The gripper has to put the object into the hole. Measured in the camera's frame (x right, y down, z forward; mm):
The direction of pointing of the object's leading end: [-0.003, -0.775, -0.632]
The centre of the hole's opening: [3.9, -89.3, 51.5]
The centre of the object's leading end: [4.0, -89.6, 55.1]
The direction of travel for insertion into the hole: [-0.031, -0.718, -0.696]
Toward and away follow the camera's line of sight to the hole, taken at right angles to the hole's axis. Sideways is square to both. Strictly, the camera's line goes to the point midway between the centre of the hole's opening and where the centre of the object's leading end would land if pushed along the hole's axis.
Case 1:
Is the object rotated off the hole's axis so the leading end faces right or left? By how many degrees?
right, 1 degree

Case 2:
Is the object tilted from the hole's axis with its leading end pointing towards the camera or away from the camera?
away

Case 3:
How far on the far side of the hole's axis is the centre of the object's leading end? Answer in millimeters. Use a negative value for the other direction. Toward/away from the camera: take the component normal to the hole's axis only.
2.8
